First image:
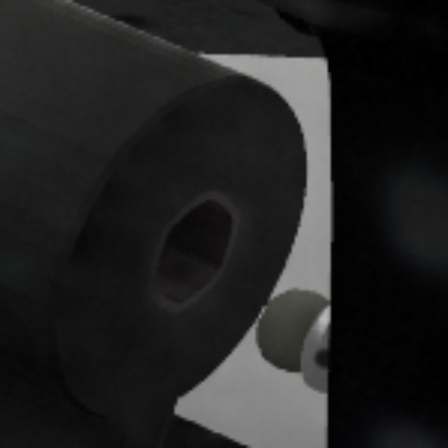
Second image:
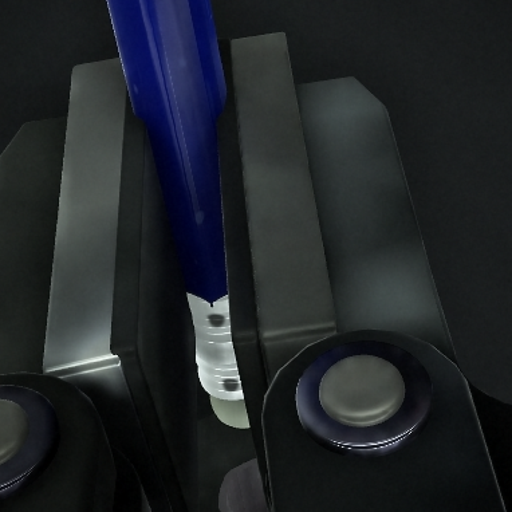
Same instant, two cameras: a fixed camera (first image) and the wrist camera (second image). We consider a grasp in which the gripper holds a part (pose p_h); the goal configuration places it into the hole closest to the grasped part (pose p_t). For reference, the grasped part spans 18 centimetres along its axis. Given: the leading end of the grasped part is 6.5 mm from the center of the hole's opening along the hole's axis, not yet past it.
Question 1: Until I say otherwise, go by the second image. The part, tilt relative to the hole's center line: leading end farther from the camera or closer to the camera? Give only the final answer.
Farther
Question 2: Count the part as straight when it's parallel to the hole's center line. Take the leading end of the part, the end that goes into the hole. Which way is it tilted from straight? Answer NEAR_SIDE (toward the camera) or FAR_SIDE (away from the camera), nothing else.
FAR_SIDE
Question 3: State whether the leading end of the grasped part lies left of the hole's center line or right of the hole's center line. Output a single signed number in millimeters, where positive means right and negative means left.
-0.5
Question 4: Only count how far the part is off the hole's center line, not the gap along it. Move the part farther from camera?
No
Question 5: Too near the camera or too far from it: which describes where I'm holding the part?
Too far from it.
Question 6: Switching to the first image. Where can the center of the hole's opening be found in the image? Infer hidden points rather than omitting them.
(195, 251)
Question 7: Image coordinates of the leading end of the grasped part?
(266, 319)
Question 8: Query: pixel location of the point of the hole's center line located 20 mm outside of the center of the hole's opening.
(422, 356)
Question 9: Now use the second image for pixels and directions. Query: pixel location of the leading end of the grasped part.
(247, 416)
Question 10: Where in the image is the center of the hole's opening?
(268, 489)
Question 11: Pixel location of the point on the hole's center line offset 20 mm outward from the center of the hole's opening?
(233, 319)
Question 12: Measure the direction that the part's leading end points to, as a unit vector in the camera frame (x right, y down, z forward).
[0.12, 0.80, 0.59]
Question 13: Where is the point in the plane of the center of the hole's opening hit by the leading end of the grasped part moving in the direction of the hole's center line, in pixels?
(258, 467)
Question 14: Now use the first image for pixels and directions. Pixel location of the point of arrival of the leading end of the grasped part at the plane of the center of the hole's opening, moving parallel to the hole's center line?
(196, 286)
